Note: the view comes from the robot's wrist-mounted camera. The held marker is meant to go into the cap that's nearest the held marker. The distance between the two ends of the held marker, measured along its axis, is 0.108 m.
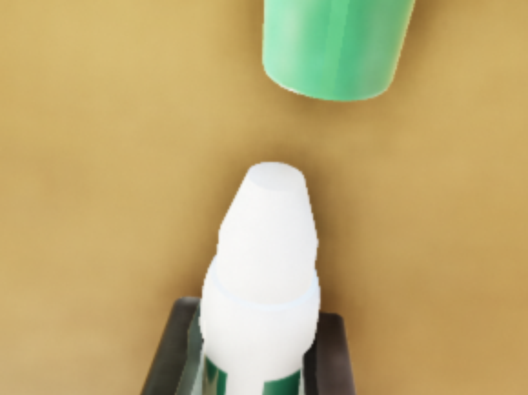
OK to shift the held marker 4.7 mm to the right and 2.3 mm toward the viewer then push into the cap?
Not yet. Tilt the held marker's tail end 4 deg away from the viewer, pivoting on its leading end. Then make that move, and push it straight in.
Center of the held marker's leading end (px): [276, 176]
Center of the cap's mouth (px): [326, 71]
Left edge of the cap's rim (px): [268, 63]
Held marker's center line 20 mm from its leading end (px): [261, 291]
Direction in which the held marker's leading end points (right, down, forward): [0.10, -0.93, -0.35]
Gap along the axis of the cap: 18.0 mm
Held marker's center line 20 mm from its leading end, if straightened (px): [262, 285]
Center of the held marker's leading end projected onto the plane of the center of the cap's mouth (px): [290, 59]
